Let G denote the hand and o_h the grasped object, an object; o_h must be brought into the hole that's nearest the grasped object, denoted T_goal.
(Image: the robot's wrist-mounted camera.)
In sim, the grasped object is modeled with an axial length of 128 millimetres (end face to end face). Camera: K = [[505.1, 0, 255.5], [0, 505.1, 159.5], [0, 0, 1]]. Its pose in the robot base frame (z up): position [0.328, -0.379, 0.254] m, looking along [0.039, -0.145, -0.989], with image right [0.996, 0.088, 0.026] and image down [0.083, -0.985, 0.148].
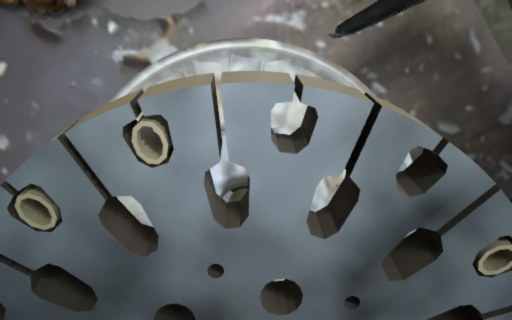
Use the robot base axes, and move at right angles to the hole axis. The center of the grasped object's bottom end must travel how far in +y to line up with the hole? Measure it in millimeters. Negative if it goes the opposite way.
-5

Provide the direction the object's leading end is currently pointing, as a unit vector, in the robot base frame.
[-0.02, 0.18, -0.98]

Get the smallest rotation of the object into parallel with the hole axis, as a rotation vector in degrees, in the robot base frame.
[-11, -1, 0]

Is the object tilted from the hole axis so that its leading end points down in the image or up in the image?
up

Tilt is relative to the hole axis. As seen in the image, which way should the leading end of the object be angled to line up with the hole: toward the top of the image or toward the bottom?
bottom

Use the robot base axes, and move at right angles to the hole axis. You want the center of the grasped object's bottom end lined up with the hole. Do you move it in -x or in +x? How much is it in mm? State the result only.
+x, 1 mm

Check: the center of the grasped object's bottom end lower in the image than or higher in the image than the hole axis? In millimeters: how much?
higher, 5 mm

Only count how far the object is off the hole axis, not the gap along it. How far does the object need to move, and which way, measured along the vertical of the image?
5 mm toward the bottom

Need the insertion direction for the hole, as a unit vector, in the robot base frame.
[0.00, 0.00, -1.00]

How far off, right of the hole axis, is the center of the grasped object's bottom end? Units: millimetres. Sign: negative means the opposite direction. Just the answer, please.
0

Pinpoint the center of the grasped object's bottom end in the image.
[245, 204]

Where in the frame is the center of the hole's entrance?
[245, 215]

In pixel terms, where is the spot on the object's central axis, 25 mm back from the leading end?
[246, 235]

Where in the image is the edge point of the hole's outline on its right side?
[278, 215]

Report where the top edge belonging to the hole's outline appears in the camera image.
[245, 183]

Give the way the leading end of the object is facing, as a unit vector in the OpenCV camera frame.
[-0.03, -0.33, 0.94]

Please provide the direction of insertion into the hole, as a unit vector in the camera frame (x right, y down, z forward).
[-0.03, -0.15, 0.99]

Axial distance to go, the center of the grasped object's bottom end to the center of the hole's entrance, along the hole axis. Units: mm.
Can't tell exactly when looking along the axis: roughly 0 to 20 mm. A look from the side would help.

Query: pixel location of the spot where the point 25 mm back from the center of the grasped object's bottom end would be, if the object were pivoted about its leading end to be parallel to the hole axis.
[245, 222]

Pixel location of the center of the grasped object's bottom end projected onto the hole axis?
[245, 217]

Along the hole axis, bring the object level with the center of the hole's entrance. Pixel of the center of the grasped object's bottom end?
[245, 202]
